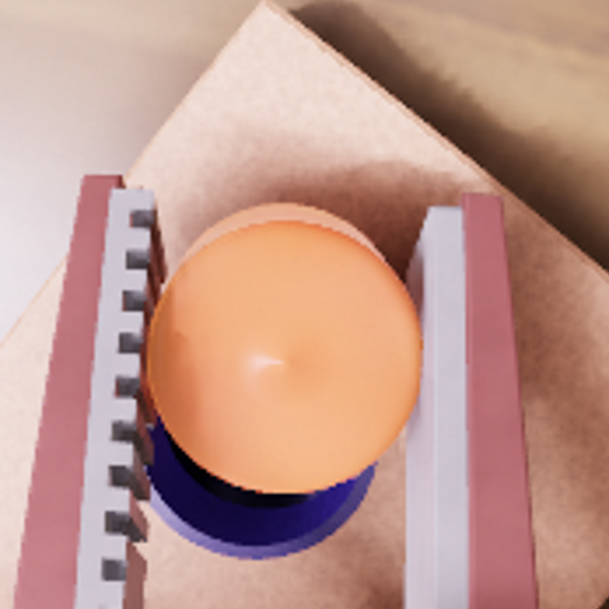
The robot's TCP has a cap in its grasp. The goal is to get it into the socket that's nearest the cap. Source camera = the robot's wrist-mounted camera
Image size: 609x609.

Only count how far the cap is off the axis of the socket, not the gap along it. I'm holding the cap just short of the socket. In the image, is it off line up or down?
up

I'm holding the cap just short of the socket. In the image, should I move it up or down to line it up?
down

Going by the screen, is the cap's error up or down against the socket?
The error is up on the screen.

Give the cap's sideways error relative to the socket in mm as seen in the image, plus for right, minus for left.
+4.5 mm

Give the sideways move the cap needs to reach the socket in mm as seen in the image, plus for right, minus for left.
-4.5 mm

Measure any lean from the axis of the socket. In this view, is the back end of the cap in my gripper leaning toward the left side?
No

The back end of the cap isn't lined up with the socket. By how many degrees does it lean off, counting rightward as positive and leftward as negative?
+5°

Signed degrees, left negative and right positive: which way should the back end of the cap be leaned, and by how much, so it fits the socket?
-5°
